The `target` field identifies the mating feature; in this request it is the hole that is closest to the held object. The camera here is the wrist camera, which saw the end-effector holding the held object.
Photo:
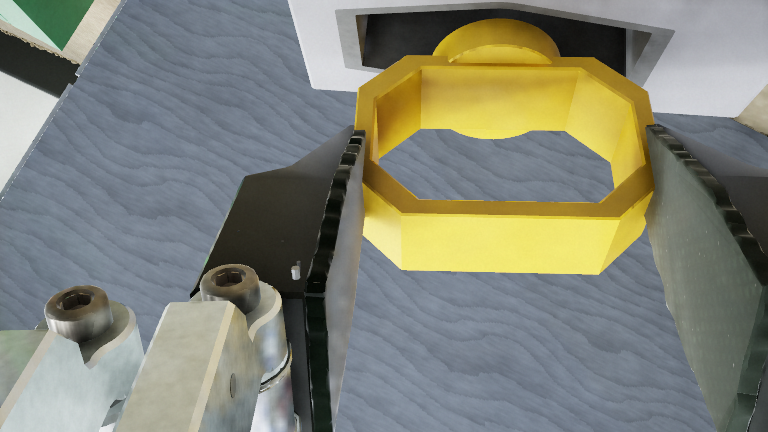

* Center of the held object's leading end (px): [494, 68]
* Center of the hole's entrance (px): [496, 50]
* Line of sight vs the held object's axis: 44°
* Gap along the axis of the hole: 3.6 mm
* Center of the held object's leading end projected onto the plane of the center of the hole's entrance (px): [495, 51]
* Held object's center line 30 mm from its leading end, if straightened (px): [485, 223]

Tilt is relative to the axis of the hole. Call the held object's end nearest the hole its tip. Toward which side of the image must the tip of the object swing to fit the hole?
Right

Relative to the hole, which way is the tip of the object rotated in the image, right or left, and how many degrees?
Left, 5 degrees

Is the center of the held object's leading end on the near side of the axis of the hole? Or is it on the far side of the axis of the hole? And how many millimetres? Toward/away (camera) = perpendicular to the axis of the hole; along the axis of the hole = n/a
Far side, 0.2 mm

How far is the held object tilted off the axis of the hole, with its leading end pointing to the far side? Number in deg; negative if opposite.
17

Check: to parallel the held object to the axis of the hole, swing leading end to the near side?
Yes
